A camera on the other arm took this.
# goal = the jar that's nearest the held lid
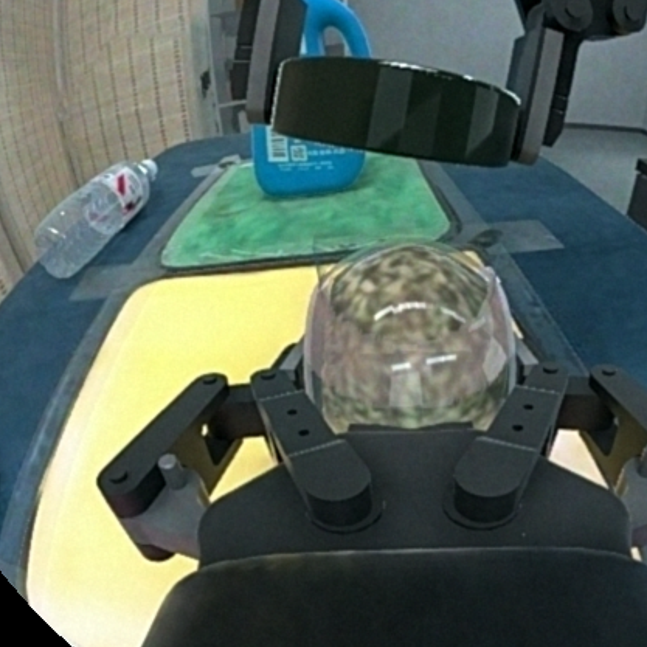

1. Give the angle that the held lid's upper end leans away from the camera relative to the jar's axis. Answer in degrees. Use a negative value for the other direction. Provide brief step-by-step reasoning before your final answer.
If it were straight, the held lid would be seen about 75° from end-on
It's seen about 86° from end-on
Its upper end leans 86 - 75 = 11° further from the camera, so its bottom points nearer to the camera
Answer: 11
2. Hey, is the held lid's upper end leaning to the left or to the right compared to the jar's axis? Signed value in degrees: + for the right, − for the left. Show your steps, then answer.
Bottom at (390, 143)
10 mm back along its center line: (396, 107)
If it were straight, that would be at (389, 107)
The difference has a component of 6.7 px to the right
At about 3.73 px/mm, that's 6.7 / 3.73 = 1.8 mm
Its upper end leans asin(1.8 / 10) = 10° that way, so its bottom points to the left
Answer: 10
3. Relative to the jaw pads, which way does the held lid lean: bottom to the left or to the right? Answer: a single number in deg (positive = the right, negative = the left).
0
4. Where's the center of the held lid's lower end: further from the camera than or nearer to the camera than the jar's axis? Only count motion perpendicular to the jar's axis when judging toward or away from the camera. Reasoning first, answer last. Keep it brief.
Bottom at (390, 143), jar at (407, 261)
Gap along the axis ≈ 40.6 mm
Pushed straight on, it lands at (394, 265)
Its miss has a component of 3.9 px nearer to the camera
Scale that way ≈ 1.72 px/mm
Offset = 3.9 / 1.72 = 2.3 mm
Answer: nearer
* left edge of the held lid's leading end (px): (277, 129)
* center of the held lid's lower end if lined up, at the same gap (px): (405, 140)
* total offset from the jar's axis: 4.9 mm
